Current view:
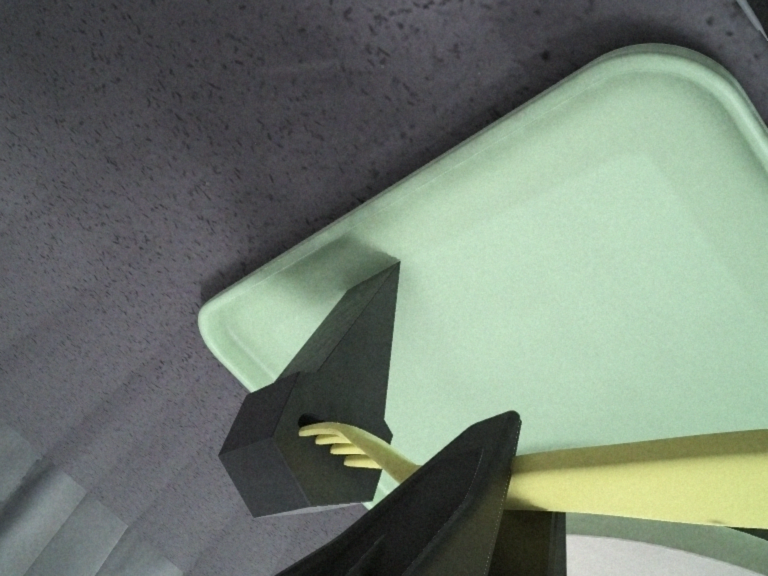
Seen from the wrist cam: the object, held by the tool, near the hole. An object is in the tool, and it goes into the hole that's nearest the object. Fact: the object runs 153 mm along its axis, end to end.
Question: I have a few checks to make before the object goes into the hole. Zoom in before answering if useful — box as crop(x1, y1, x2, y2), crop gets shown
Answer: crop(210, 250, 510, 550)
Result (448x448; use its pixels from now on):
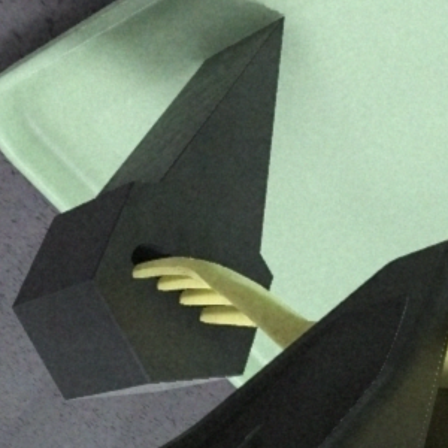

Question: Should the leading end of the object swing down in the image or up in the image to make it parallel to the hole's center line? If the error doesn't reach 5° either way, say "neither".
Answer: down

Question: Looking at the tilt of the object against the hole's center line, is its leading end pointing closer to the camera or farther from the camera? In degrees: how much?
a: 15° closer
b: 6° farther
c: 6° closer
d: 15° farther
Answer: b

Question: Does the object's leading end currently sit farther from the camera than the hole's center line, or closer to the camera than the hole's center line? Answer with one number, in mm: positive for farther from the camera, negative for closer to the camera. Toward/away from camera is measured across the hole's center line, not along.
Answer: -7.1

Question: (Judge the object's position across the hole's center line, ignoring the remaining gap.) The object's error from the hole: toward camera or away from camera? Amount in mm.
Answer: Toward camera, 7.1 mm.
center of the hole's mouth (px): [189, 278]
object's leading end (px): [171, 291]
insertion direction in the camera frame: [-0.62, 0.33, 0.71]
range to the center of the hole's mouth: 22.8 cm
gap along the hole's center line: 2.3 mm
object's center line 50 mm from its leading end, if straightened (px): [336, 242]
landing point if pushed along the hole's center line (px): [165, 293]
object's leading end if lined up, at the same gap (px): [195, 276]
